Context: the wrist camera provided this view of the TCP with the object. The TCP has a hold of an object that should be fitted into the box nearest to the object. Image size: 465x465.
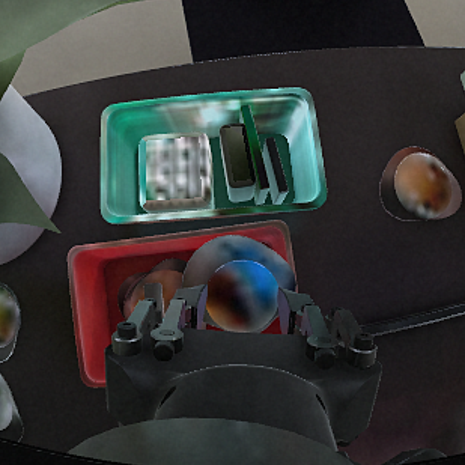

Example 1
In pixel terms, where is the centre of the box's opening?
[181, 308]
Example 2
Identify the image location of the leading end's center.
[239, 285]
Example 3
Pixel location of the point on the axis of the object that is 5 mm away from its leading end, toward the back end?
[239, 286]
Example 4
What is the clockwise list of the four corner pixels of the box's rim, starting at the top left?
[71, 251], [283, 223], [301, 362], [85, 382]
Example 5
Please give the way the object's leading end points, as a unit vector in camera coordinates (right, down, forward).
[0.09, 0.05, 0.99]
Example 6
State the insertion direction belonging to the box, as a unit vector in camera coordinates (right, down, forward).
[0.08, 0.18, 0.98]
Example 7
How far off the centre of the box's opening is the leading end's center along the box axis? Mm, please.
Hard to tell when looking along the axis: about 2 to 28 mm. A side view would help.
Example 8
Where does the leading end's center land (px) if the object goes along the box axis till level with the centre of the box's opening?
[238, 285]
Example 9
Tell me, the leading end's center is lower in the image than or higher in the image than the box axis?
higher
